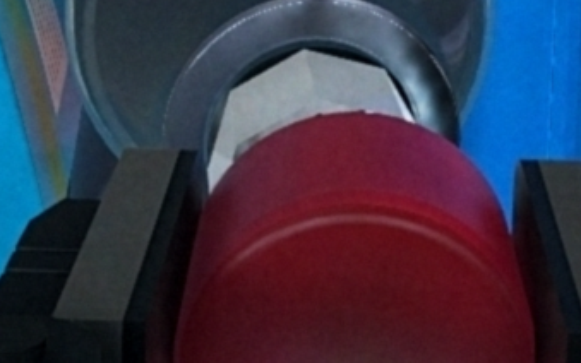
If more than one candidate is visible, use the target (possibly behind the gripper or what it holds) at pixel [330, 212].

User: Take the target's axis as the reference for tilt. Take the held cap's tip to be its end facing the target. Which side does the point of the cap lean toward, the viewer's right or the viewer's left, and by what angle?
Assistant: The viewer's right, 5°

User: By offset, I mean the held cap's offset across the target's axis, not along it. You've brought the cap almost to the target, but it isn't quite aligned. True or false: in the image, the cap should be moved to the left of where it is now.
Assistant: True

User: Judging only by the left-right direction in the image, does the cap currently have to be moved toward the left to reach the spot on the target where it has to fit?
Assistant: Yes

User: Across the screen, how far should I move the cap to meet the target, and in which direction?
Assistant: 0.8 mm to the left

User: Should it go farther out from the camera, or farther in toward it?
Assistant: Farther out from the camera, 1.8 mm.

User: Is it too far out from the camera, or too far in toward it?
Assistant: Too far in toward the camera, 1.8 mm.
